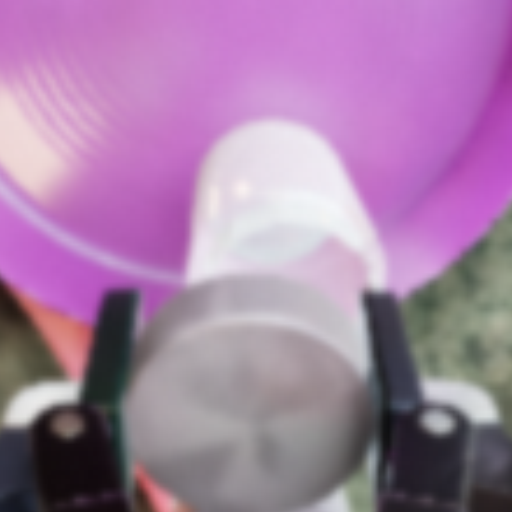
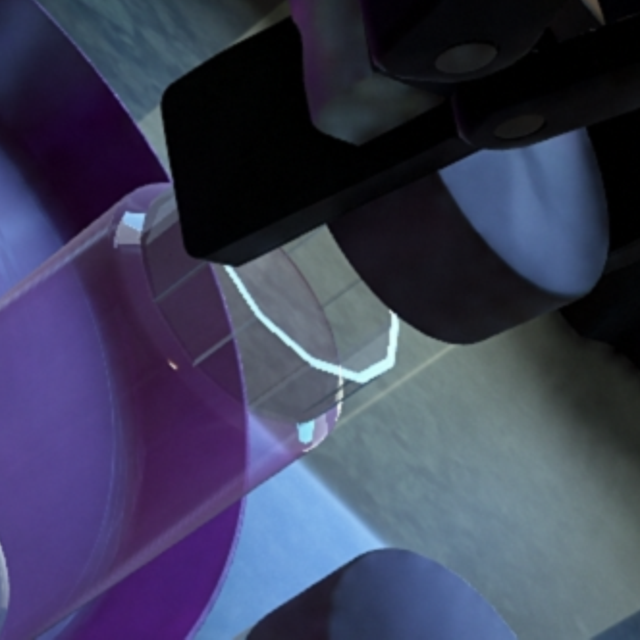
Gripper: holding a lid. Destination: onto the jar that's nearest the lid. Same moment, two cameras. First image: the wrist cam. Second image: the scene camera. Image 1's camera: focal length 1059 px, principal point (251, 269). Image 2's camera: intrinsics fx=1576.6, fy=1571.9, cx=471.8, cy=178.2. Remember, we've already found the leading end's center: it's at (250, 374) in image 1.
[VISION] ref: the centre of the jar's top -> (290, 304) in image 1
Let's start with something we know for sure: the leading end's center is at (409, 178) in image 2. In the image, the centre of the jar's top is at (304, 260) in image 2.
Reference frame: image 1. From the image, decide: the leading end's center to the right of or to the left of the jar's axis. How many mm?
Left, 9 mm
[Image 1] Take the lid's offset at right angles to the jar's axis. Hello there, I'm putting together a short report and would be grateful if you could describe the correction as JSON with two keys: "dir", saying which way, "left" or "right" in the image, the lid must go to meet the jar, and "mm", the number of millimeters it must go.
{"dir": "right", "mm": 9}
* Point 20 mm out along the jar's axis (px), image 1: (297, 342)
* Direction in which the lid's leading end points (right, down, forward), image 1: [-0.01, -0.49, 0.87]
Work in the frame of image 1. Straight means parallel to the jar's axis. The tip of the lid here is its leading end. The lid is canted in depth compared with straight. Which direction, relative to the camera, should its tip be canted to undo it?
Away from the camera
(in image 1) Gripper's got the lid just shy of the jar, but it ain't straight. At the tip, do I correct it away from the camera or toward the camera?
Away
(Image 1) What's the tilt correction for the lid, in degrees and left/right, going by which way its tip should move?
2° left
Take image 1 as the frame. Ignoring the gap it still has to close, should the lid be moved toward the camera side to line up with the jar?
Yes
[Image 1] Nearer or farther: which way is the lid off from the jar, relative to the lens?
Farther
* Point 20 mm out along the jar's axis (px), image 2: (416, 176)
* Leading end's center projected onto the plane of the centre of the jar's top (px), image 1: (247, 327)
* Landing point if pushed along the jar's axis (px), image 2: (272, 281)
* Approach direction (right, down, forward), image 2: [-0.75, 0.55, 0.36]
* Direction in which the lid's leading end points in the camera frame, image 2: [-0.80, 0.40, 0.46]
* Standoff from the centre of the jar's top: 23 mm
